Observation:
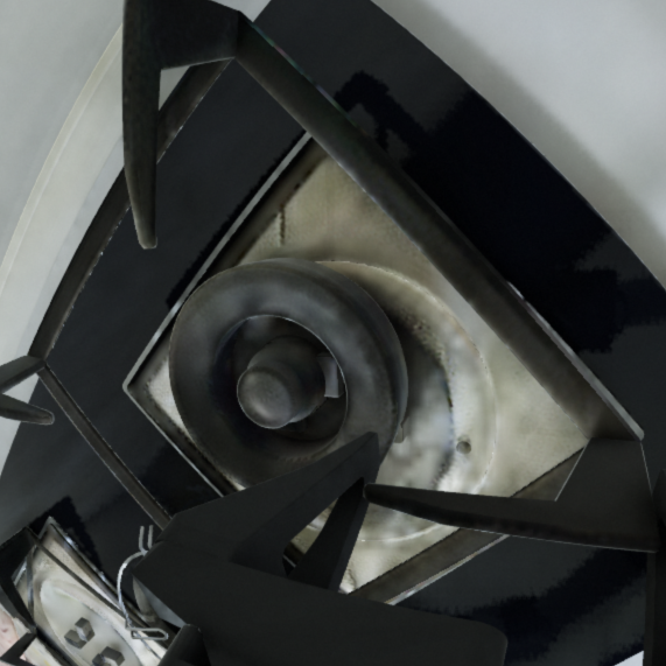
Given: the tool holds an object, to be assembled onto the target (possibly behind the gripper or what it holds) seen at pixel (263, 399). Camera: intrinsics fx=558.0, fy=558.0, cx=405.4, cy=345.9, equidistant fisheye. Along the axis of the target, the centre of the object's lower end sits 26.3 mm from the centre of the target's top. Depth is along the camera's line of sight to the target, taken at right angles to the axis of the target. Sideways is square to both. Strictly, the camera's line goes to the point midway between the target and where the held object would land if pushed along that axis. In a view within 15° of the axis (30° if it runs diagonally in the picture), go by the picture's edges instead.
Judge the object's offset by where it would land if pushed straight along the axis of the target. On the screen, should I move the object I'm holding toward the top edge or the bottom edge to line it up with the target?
bottom
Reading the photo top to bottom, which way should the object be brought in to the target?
Toward the bottom
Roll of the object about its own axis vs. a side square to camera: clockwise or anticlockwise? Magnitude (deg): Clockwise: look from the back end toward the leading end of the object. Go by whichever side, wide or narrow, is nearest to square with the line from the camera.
anticlockwise, 8 degrees
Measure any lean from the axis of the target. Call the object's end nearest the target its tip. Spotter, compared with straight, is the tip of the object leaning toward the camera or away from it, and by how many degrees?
Toward the camera, 2°
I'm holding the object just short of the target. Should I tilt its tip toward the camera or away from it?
Away from the camera.
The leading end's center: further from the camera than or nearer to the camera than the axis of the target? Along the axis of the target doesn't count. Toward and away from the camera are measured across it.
nearer
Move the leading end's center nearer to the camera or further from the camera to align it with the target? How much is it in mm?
further, 14.6 mm
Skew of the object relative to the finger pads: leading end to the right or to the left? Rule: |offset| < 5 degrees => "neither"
neither
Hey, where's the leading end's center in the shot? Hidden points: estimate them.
(249, 396)
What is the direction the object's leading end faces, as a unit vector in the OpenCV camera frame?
[0.28, -0.30, 0.91]
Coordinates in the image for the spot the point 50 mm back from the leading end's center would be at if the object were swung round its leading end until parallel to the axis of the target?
(181, 449)
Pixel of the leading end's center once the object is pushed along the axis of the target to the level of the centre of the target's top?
(277, 375)
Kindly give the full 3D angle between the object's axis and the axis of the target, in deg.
2 degrees
